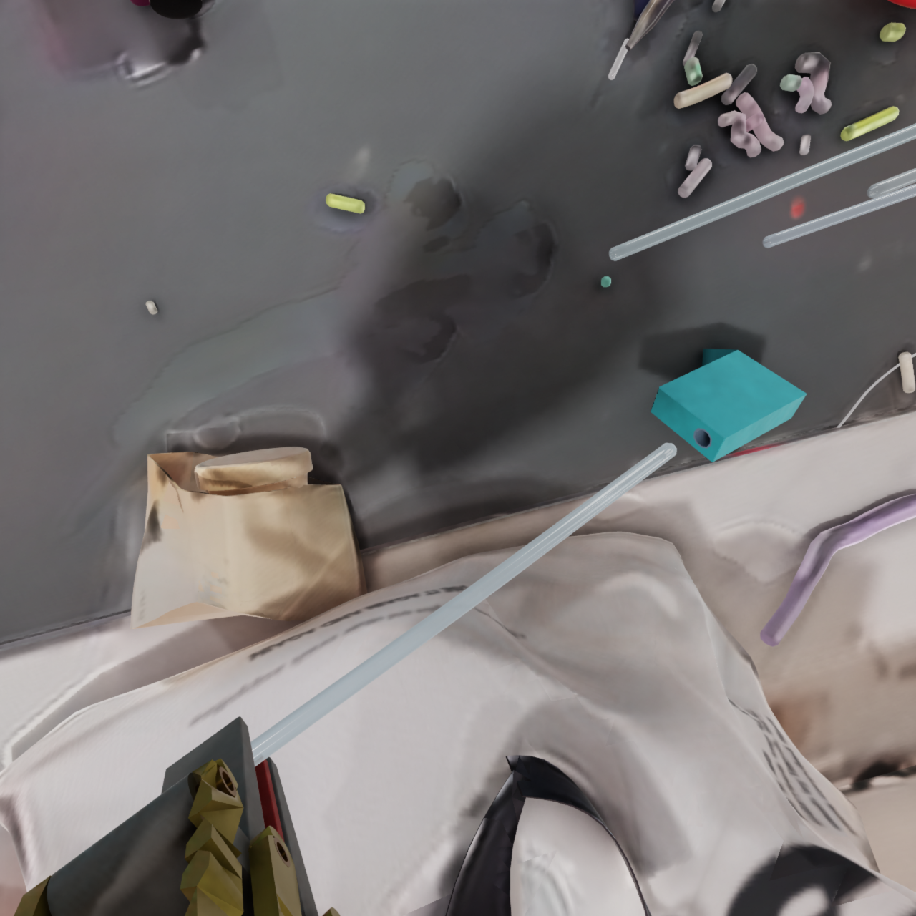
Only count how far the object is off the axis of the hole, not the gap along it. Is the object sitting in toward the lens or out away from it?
in
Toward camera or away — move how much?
1.3 mm away from the camera.
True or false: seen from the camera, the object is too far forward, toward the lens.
True
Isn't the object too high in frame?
Yes
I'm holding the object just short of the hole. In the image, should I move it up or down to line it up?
down
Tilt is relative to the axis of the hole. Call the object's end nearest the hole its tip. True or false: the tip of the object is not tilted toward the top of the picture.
False
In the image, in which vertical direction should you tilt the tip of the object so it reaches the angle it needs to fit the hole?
Down
